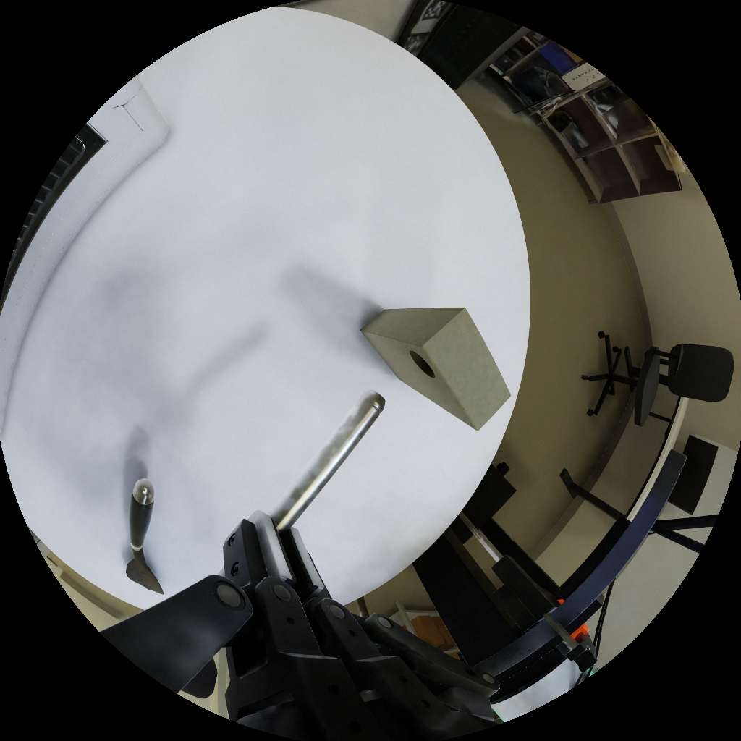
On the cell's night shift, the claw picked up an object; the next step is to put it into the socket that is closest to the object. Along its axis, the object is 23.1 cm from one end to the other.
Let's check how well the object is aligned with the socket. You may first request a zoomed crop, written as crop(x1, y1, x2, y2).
crop(320, 320, 480, 480)
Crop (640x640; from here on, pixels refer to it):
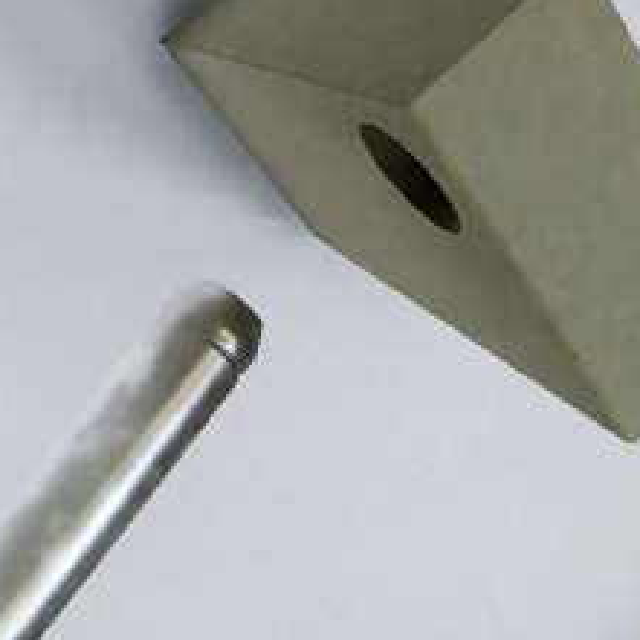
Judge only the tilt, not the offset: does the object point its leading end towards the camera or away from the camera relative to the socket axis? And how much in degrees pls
away, 16 deg
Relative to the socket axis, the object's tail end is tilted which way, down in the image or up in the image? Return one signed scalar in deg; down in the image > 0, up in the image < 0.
+12
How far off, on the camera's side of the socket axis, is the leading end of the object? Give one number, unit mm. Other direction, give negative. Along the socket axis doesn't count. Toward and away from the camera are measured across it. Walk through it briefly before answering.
Leading end at (236,296), socket at (409,178)
Gap along the axis ≈ 21.7 mm
Pushed straight in, it lands at (390,159)
Its miss has a component of 1.1 px away from the camera
Scale that way ≈ 2.18 px/mm
Offset = 1.1 / 2.18 = 0.5 mm
=> -0.5
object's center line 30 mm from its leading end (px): (60,532)
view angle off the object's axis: 72 deg
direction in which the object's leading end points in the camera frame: [0.57, -0.74, 0.36]
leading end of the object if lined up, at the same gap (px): (254,316)
